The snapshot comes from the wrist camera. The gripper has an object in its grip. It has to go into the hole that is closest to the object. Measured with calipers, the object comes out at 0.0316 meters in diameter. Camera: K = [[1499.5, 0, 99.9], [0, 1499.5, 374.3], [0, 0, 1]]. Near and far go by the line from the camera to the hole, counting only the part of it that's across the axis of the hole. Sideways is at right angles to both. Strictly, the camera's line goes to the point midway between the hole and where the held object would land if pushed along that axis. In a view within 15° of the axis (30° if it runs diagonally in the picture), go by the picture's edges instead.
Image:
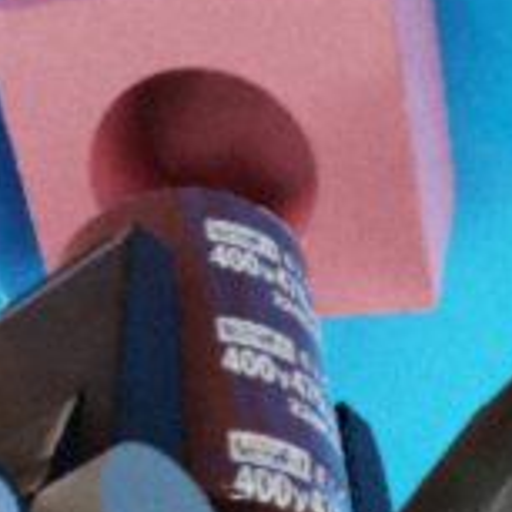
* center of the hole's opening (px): (201, 179)
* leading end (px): (178, 287)
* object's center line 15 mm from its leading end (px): (186, 373)
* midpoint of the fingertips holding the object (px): (185, 374)
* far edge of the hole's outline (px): (156, 269)
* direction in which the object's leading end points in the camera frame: [-0.02, -0.70, 0.71]
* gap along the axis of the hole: 3.16 cm
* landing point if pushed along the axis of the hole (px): (229, 180)
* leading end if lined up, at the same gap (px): (146, 285)

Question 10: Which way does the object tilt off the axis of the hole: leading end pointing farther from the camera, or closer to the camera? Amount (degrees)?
5.7° closer

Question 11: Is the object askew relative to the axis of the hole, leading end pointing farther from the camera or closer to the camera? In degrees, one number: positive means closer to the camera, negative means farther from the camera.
5.7

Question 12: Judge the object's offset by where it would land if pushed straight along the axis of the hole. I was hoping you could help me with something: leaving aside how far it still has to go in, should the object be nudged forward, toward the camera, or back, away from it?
back

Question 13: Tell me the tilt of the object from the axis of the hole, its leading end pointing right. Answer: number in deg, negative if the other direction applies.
-19.7

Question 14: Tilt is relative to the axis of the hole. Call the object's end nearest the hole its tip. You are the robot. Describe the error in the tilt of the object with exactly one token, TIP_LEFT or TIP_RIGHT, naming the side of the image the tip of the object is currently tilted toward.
TIP_LEFT
